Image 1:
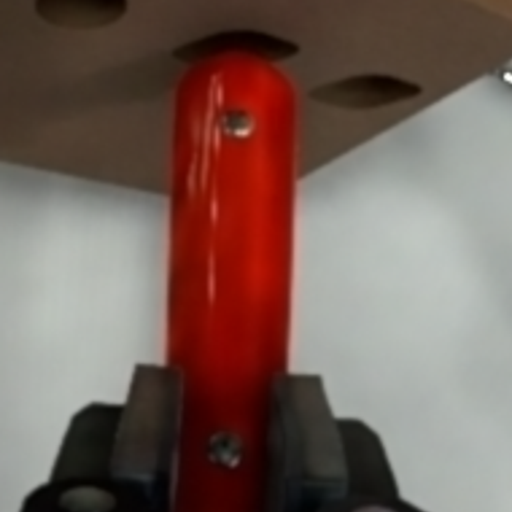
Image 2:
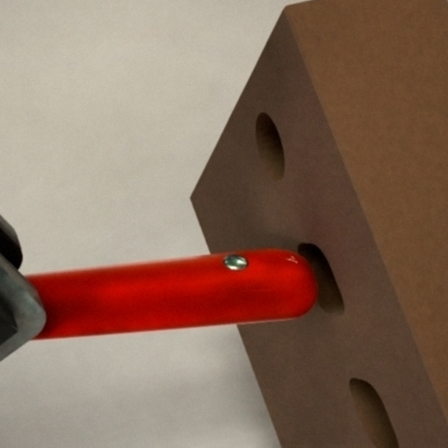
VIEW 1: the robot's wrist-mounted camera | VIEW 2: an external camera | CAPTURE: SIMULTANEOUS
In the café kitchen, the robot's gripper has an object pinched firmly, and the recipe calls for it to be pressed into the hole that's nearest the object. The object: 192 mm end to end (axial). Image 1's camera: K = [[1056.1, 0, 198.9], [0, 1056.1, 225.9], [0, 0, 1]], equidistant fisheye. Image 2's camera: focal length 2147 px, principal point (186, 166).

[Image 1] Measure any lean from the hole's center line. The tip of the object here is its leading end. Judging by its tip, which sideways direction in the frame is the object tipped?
Right

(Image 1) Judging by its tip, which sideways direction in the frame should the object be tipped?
Left

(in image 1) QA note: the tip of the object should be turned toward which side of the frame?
Left

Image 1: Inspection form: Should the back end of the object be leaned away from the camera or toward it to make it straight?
The back end should be leaned 6° away from the camera.

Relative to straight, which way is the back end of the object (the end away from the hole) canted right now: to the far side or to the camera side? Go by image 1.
Camera side
